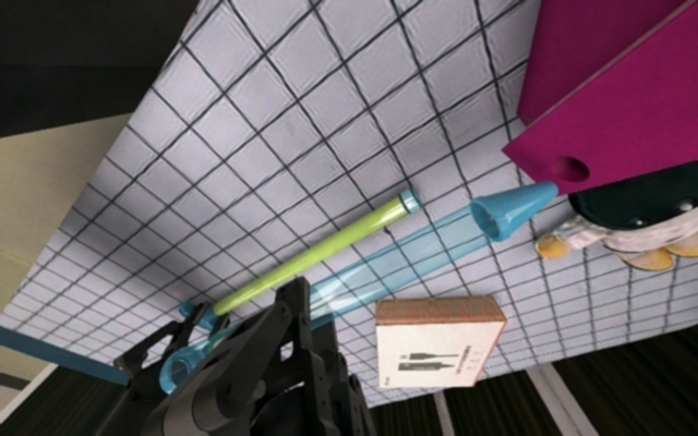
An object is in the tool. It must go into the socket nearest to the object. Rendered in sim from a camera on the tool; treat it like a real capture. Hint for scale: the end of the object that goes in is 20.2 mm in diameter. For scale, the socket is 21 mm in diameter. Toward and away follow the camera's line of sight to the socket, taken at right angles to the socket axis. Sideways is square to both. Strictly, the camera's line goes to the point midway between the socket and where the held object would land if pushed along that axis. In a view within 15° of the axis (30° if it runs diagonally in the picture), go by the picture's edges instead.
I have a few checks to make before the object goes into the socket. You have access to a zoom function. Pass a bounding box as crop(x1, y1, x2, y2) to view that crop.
crop(450, 130, 610, 290)
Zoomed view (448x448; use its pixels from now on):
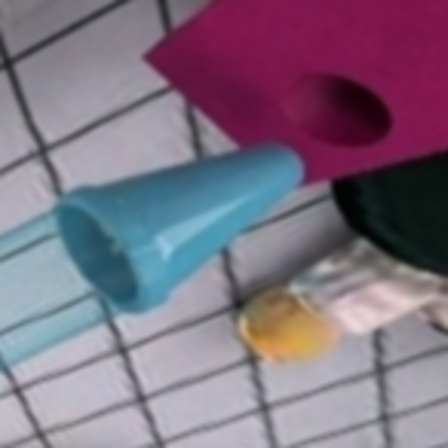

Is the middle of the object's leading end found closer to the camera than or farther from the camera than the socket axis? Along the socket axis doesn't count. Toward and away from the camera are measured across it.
farther

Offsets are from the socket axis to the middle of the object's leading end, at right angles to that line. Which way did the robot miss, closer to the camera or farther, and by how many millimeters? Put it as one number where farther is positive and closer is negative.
+8.0 mm

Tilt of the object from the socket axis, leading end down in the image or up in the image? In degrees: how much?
14° down

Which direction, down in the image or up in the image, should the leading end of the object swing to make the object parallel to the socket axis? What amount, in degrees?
14° up

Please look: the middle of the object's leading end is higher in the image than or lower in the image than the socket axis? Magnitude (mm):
1.5 mm lower

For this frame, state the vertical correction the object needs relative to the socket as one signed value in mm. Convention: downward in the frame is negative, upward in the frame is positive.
+1.5 mm

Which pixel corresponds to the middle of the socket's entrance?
(332, 111)

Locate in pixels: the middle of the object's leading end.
(283, 162)

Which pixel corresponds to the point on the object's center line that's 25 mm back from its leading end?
(180, 213)

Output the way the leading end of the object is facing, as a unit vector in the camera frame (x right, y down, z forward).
[0.88, -0.47, -0.11]

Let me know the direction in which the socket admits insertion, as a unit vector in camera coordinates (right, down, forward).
[0.76, -0.65, -0.02]

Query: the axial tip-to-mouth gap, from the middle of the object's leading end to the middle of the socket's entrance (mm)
10.3

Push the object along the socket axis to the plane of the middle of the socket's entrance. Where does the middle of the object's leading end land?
(318, 132)

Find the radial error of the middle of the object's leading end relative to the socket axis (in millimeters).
8.2
